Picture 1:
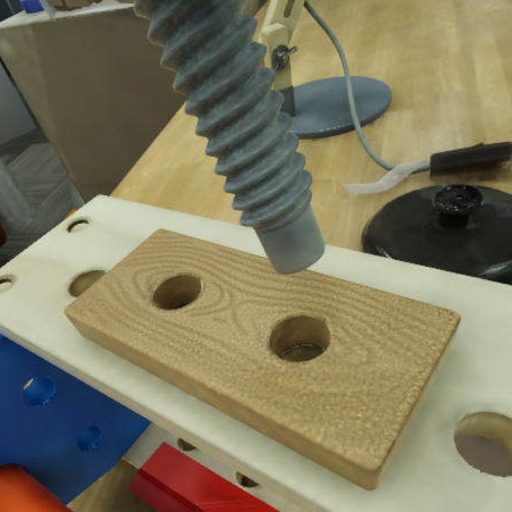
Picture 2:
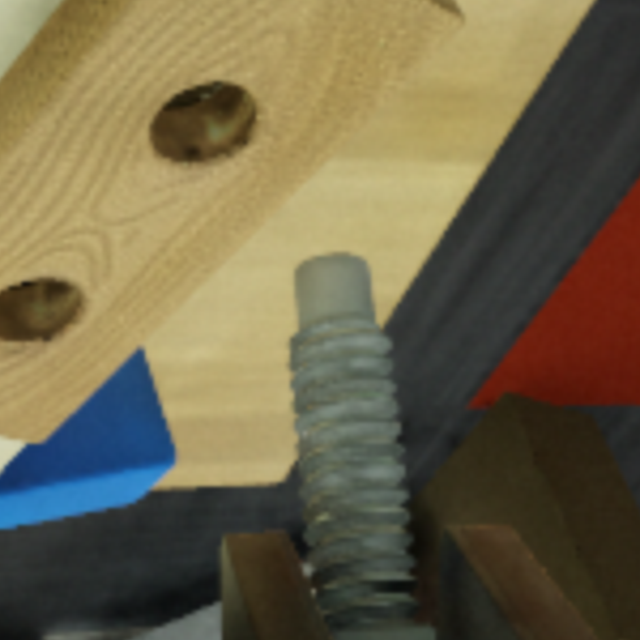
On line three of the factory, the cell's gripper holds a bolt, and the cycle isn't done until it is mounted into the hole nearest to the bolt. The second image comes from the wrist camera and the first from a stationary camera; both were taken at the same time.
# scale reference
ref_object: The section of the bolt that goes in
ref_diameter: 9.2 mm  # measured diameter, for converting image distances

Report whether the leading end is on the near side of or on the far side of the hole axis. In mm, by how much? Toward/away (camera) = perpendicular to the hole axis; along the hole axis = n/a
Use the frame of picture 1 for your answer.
near side, 7.3 mm
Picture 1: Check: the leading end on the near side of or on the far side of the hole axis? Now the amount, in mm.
near side, 7.3 mm
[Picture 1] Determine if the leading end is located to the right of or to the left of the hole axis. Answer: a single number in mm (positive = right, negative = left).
1.6
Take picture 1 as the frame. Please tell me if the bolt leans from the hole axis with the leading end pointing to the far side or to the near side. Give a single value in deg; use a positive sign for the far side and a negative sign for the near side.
-10.4
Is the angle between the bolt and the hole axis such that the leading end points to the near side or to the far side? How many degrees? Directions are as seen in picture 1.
near side, 10.4°
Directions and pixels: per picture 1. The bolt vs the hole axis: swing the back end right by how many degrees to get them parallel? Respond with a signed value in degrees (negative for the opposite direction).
15.3
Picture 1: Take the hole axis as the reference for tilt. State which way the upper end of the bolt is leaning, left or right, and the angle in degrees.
Left, 15.3 degrees
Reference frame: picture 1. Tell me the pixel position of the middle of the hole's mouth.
(299, 336)
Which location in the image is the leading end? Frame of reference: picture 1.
(299, 259)
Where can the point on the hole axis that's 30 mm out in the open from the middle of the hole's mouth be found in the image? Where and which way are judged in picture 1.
(282, 205)
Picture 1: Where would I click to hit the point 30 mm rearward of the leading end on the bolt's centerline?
(198, 20)
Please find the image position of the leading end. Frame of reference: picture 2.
(330, 267)
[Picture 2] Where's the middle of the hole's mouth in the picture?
(204, 126)
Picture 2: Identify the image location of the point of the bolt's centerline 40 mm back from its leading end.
(366, 622)
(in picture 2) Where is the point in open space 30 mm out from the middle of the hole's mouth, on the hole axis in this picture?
(279, 321)
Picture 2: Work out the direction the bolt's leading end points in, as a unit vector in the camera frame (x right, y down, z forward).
[-0.05, -0.95, 0.30]
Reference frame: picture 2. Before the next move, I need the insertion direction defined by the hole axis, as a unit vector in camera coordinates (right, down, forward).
[-0.23, -0.82, 0.52]
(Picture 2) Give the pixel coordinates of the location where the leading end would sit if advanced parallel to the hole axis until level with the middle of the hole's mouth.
(264, 107)
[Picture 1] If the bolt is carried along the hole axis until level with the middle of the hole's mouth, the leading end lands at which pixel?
(310, 362)
